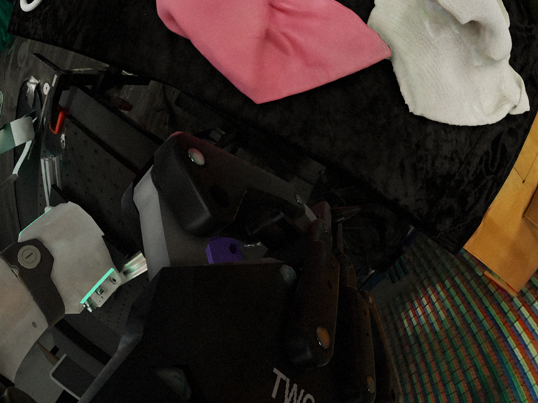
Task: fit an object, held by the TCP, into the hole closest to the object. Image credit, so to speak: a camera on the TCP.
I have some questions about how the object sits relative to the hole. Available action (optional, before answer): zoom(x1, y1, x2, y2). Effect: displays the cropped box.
zoom(190, 170, 290, 270)
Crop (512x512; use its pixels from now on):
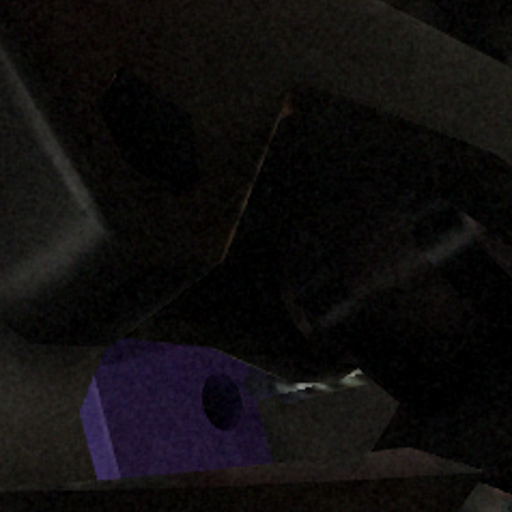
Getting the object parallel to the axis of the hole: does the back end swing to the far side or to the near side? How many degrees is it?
24.4° to the far side
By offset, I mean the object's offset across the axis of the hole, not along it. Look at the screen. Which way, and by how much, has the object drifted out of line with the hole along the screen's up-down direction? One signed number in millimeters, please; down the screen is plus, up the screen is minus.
-2.0 mm
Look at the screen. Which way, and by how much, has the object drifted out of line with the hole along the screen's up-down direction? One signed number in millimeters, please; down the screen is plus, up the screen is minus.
-2.0 mm
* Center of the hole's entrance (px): (222, 401)
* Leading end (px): (258, 383)
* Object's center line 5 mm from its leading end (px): (269, 380)
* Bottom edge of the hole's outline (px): (229, 430)
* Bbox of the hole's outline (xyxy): [201, 372, 242, 430]
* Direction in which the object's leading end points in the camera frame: [-0.51, 0.27, 0.81]
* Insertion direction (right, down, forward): [-0.81, 0.27, 0.51]
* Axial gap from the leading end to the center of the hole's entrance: 9.7 mm
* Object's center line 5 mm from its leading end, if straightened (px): (277, 378)
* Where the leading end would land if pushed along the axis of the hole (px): (221, 391)
